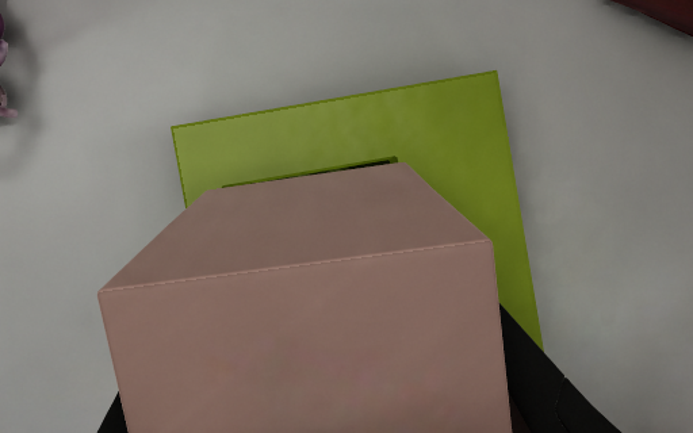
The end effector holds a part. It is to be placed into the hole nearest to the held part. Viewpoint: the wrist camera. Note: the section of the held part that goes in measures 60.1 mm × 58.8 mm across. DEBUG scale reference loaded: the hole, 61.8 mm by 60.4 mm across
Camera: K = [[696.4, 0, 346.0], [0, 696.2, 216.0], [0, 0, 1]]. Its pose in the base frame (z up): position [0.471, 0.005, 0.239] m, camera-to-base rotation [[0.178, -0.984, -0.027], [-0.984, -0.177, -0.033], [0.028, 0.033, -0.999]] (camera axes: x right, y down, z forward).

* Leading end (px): (320,270)
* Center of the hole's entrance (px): (325,256)
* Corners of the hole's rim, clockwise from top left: (221,185), (397,154), (427,326), (252,357)
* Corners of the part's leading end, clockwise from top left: (204,189), (407,160), (430,346), (238,374)
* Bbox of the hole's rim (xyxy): [221, 154, 427, 357]
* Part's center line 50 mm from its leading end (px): (321,327)
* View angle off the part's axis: 15°
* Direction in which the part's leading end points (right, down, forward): [-0.04, -0.18, 0.98]
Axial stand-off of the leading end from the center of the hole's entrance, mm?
Unclear from nearly end-on: probably 18 to 43 mm. A side view would settle it.
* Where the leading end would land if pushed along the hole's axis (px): (321,260)
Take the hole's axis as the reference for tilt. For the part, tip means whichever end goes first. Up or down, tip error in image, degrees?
Up 9°
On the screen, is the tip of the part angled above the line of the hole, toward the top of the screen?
Yes
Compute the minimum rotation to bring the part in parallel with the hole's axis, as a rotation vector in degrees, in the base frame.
[-2, 8, 0]
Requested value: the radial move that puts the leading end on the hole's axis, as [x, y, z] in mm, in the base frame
[1.7, -1.0, 0.0]
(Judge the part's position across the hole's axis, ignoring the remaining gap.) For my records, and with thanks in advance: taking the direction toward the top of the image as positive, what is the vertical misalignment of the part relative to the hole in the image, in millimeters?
-2 mm
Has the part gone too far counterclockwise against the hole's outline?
No
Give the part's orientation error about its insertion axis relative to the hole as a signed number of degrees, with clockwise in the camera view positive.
2°
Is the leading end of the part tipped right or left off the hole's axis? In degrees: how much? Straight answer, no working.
Left, 1°
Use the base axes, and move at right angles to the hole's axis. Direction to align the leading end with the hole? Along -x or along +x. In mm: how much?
+x, 2 mm
